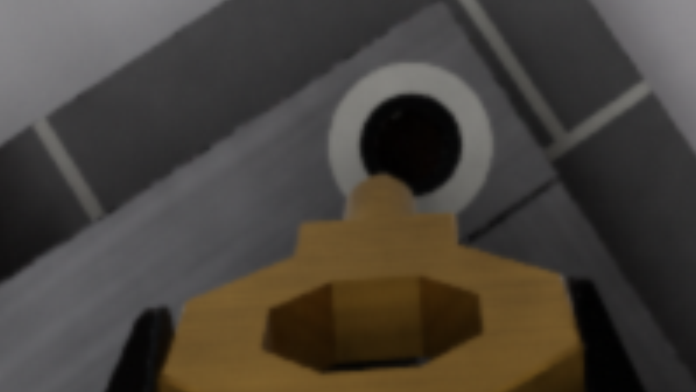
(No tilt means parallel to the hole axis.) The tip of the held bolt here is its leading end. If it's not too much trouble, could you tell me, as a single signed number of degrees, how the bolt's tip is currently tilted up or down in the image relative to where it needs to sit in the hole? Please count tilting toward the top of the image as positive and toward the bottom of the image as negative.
+20°
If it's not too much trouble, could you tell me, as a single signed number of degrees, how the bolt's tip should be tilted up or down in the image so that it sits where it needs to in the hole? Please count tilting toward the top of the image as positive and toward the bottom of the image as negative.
-20°
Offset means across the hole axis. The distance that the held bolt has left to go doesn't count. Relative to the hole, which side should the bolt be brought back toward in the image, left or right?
Right
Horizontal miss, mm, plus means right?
-2.7 mm
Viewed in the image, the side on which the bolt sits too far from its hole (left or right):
Left
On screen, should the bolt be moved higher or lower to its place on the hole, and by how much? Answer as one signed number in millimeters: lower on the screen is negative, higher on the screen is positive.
+4.5 mm
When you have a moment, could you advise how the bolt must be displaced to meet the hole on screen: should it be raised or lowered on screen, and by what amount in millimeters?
Raised, 4.5 mm
